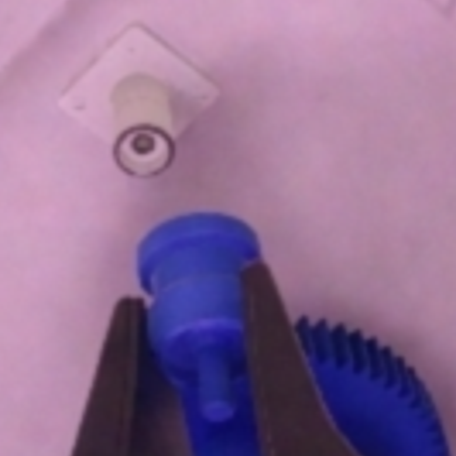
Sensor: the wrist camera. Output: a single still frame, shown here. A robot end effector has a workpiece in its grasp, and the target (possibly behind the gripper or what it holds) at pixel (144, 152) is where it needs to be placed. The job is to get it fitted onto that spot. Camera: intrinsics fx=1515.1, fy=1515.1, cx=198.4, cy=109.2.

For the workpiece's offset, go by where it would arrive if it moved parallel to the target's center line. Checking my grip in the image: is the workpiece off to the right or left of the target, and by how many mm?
Right, 5.4 mm

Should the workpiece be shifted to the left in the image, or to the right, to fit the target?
It should be shifted to the left.

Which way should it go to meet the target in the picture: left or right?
Left

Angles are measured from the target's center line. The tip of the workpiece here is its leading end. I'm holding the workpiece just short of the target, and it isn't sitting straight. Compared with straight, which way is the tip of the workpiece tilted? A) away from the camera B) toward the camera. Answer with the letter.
B

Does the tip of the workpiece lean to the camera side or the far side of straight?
It leans to the camera side, by 17.0°.

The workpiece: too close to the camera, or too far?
Too close

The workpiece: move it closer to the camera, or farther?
Farther
